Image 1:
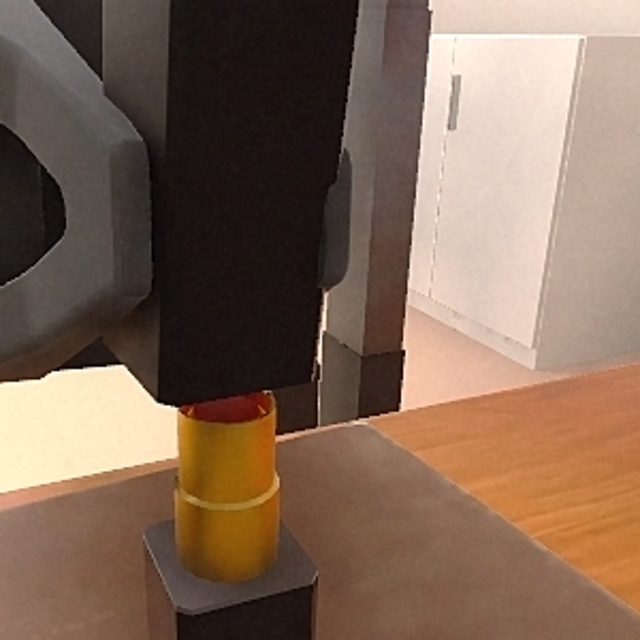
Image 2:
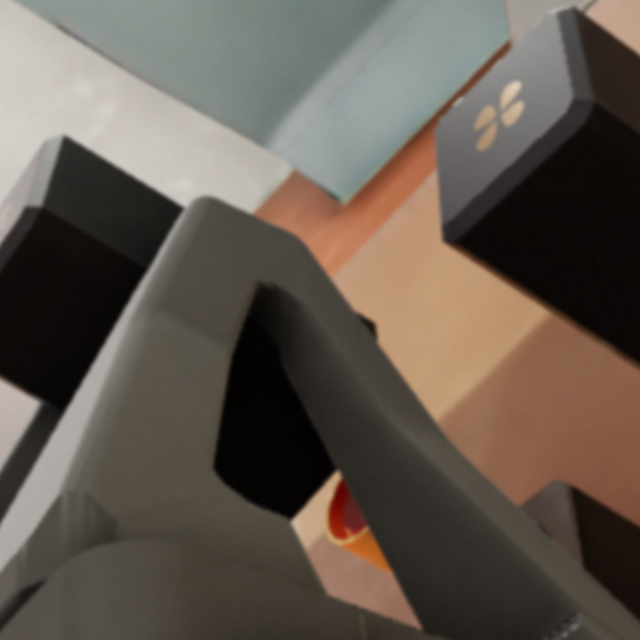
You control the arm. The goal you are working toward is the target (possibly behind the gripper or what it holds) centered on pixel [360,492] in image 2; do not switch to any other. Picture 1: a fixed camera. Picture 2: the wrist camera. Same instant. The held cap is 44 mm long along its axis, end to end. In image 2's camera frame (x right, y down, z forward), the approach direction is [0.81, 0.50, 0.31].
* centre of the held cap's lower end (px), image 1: (207, 357)
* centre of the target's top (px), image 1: (226, 402)
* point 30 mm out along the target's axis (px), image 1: (224, 171)
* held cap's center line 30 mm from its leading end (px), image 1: (222, 104)
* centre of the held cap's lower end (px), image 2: (325, 426)
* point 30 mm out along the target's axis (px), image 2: (148, 369)
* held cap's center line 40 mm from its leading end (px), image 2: (24, 250)
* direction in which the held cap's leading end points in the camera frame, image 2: [0.83, 0.50, 0.23]
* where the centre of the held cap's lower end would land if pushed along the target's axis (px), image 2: (379, 457)
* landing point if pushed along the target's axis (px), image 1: (208, 415)
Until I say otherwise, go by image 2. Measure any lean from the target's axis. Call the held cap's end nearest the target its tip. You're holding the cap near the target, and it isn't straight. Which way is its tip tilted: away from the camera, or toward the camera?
toward
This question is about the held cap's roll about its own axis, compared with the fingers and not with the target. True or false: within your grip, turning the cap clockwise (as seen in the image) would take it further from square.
False
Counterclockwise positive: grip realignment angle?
-8°
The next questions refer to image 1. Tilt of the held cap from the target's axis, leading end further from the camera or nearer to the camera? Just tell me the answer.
further
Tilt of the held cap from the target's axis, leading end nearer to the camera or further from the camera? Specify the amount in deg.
further, 3 degrees
